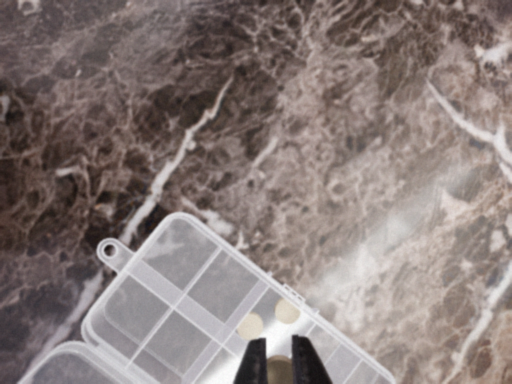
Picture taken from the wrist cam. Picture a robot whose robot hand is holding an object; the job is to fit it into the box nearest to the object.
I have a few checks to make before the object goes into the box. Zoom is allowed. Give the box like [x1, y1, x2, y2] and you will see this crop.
[180, 214, 350, 384]
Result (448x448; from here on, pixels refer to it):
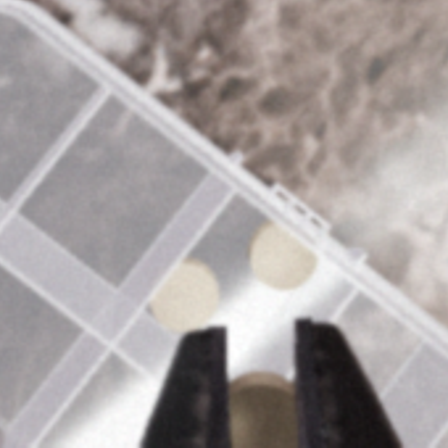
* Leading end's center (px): (261, 411)
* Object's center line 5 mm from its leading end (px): (262, 438)
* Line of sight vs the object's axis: 33°
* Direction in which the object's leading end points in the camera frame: [0.05, -0.04, 1.00]
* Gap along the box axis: 25 mm
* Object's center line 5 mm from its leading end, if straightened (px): (267, 436)
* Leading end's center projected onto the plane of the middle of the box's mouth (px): (239, 315)
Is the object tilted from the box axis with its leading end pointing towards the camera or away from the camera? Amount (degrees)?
1° towards
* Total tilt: 7°
